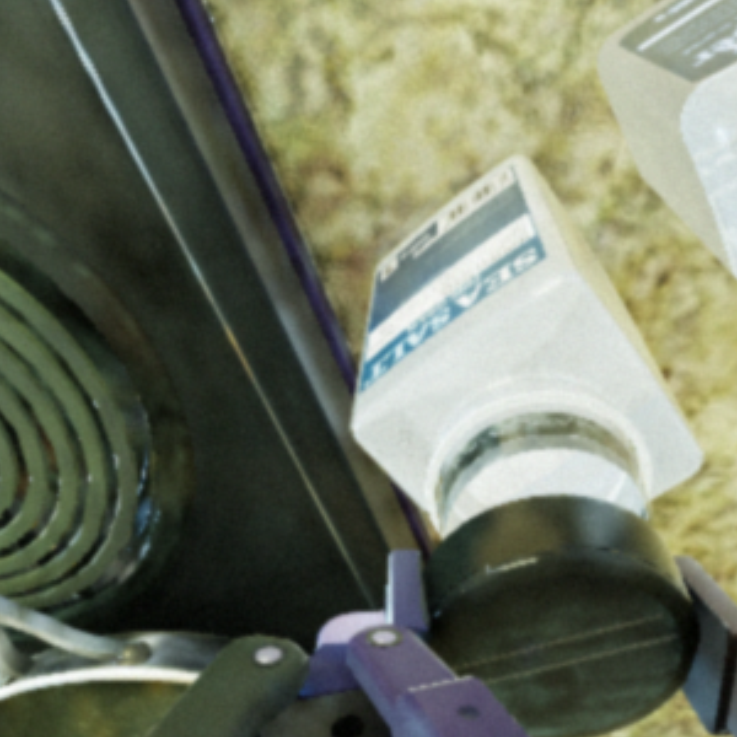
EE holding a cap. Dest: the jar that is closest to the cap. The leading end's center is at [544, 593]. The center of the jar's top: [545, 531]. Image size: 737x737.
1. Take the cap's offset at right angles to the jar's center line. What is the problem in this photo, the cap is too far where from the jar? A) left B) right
A
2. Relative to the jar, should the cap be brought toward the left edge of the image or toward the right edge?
It should be brought toward the right edge.
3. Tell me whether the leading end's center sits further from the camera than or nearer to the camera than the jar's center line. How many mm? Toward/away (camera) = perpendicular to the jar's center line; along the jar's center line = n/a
Further, 2.3 mm
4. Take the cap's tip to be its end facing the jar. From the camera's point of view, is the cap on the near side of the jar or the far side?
The far side.
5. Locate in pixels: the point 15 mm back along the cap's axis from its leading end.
[555, 646]
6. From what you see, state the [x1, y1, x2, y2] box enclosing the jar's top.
[440, 443, 653, 606]
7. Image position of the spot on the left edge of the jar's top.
[442, 549]
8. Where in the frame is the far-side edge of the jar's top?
[558, 605]
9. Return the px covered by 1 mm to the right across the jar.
4.4
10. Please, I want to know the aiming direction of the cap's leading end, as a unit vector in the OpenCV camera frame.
[0.02, -0.61, 0.80]
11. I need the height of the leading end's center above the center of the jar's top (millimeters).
17.8 mm
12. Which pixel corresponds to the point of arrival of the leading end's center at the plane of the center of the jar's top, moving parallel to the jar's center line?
[535, 541]
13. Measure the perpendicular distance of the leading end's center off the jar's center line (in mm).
3.6 mm
